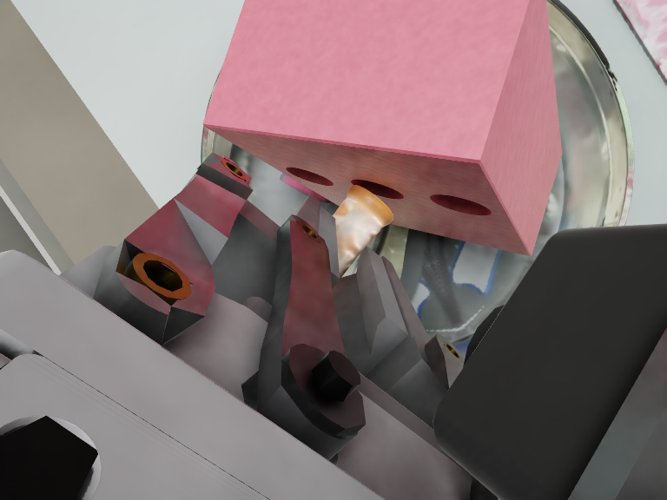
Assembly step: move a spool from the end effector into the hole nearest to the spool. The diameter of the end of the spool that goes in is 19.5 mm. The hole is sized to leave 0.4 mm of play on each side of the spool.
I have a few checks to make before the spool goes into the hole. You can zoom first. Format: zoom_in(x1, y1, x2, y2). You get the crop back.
zoom_in(300, 160, 430, 290)
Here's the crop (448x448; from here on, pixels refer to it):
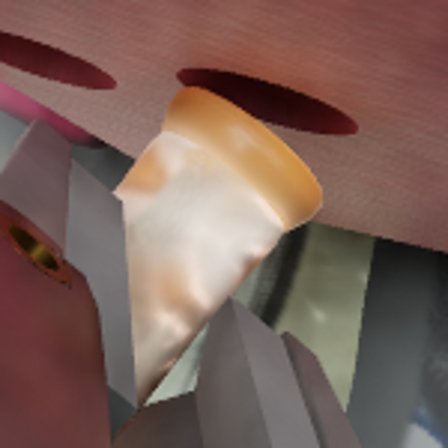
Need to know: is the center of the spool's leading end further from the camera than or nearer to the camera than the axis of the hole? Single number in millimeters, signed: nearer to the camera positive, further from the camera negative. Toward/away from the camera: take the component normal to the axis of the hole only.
0
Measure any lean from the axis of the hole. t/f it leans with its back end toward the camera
true
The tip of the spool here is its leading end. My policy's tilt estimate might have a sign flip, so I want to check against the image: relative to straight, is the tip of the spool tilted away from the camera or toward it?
The tip is tilted away from the camera.
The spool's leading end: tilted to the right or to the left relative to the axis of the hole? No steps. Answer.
right
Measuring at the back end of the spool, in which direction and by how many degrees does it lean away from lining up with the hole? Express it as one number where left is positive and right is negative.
+21°
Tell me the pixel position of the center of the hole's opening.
(266, 102)
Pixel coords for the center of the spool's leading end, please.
(254, 143)
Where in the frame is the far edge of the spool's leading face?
(246, 162)
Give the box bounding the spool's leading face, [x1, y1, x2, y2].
[183, 82, 327, 202]
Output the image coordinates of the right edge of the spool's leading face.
(326, 200)
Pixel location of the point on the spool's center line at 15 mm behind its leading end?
(165, 251)
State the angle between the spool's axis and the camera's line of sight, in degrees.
77
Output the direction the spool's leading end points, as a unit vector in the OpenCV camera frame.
[0.63, -0.77, 0.08]
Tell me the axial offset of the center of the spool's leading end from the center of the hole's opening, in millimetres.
5
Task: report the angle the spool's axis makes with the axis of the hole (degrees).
21
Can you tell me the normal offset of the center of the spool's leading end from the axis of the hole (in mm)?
0
